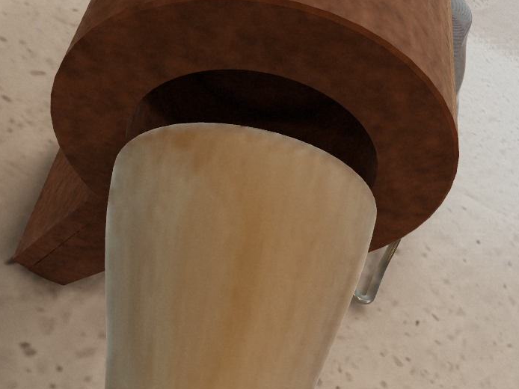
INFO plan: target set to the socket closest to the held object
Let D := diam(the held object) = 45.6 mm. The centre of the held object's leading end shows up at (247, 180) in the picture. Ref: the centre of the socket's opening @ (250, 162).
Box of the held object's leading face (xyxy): [124, 114, 370, 228]
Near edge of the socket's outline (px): (267, 71)
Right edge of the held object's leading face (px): (368, 203)
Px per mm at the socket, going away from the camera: 3.3
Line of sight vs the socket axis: 52°
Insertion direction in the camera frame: [0.13, -0.78, 0.61]
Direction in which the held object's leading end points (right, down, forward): [0.16, -0.89, 0.43]
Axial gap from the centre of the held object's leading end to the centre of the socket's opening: 7.1 mm
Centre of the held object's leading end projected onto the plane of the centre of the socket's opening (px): (253, 149)

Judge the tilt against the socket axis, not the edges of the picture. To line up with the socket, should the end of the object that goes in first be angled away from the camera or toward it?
away

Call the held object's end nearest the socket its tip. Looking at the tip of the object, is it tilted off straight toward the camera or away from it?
Toward

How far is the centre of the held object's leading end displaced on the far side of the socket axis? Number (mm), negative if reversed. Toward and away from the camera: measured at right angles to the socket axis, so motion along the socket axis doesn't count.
-3.7

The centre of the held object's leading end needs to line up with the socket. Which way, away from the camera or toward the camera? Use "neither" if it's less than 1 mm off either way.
Away
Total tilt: 12°
